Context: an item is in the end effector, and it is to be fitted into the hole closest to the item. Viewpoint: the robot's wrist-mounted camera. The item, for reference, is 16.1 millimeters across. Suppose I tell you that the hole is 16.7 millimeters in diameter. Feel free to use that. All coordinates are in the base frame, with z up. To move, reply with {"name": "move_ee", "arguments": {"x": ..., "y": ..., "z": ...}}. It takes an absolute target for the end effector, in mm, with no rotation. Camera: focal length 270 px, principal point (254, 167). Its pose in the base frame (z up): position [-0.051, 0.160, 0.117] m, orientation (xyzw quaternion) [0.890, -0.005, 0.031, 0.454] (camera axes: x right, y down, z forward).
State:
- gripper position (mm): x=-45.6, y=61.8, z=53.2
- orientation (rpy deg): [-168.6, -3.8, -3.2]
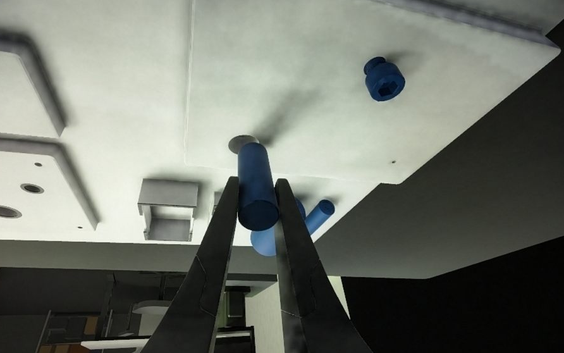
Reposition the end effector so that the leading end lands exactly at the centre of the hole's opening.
{"name": "move_ee", "arguments": {"x": -50.1, "y": 63.1, "z": 47.4}}
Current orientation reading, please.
[-168.6, -3.8, -3.2]
